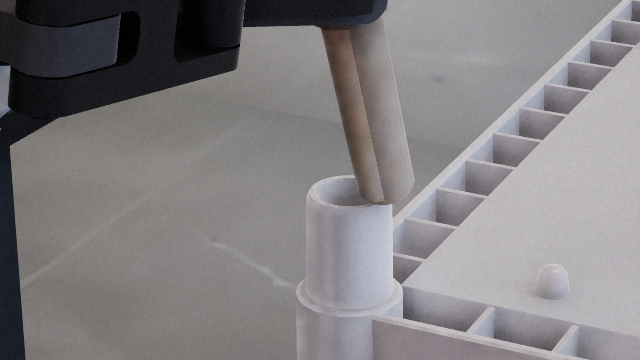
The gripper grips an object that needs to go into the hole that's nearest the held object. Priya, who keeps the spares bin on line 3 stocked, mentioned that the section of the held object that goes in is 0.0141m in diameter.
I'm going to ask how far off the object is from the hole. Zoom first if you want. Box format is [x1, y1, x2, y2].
[240, 0, 530, 290]
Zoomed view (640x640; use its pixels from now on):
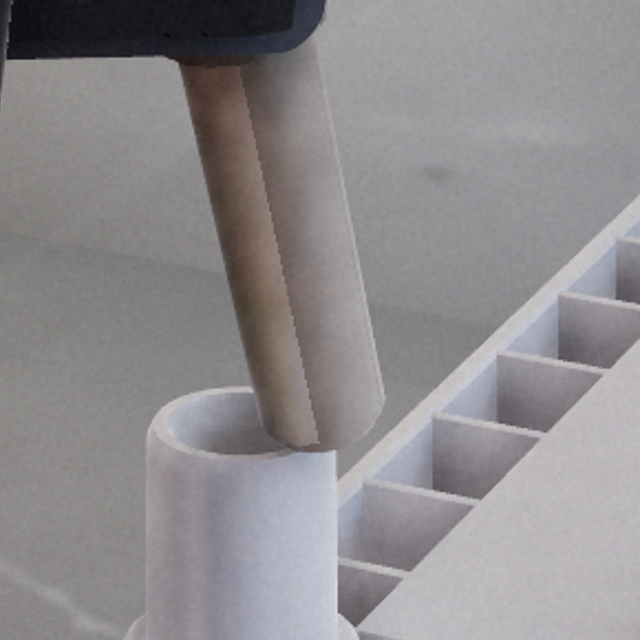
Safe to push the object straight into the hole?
No. Tilt the object's top 10° right and 7° farther from the camera, pivoting on its lower end. Move the object 8.7 mm left and 5.7 mm farther from the camera. Then slide it straight in.
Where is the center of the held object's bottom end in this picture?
(323, 427)
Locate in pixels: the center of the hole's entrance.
(241, 423)
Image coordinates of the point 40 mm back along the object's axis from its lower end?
(254, 97)
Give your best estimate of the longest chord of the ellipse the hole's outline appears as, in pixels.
143 px
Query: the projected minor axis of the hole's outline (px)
60 px
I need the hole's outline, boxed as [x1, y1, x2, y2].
[169, 393, 312, 453]
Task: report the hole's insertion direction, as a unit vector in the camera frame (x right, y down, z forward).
[0.01, 0.91, 0.42]
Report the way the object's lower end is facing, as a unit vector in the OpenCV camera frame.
[0.19, 0.84, 0.52]
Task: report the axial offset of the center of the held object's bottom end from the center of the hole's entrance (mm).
2.1 mm
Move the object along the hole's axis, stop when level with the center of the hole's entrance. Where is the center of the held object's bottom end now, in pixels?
(323, 446)
